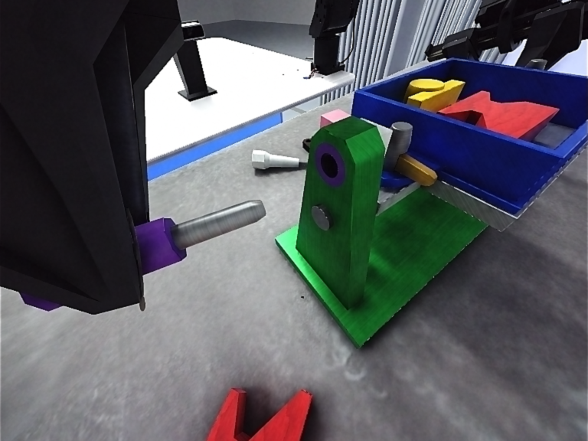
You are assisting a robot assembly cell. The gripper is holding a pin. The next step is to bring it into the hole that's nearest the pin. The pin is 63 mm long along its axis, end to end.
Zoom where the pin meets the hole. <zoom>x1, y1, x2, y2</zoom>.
<zoom>180, 90, 370, 280</zoom>
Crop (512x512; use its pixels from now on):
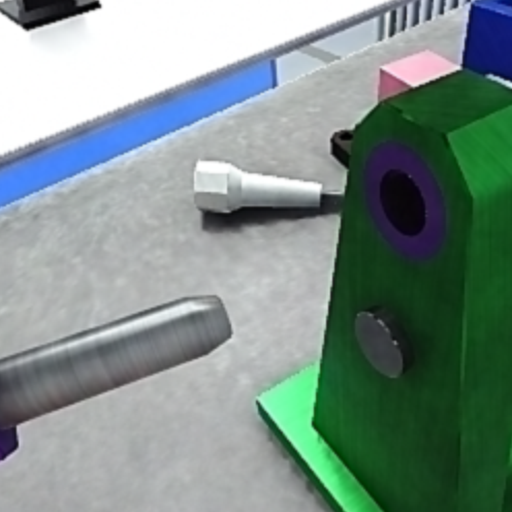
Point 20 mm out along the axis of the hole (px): [290, 261]
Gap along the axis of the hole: 31 mm
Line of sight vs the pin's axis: 82°
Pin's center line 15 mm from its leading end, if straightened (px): [118, 372]

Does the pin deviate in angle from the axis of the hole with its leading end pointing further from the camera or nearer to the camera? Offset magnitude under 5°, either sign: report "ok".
Nearer

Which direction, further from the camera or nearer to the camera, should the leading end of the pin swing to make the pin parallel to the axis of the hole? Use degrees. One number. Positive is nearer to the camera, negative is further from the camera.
-6
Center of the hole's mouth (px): [402, 203]
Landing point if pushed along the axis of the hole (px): [404, 220]

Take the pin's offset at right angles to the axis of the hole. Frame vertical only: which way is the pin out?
Toward the bottom
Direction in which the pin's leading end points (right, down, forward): [0.90, -0.35, 0.25]

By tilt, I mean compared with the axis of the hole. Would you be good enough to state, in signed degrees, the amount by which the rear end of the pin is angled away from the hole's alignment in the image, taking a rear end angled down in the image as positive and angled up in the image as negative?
-8°
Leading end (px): [225, 315]

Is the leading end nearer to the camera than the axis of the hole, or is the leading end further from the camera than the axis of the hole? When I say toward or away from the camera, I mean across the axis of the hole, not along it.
Further

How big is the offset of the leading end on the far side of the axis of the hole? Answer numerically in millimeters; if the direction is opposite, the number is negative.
1
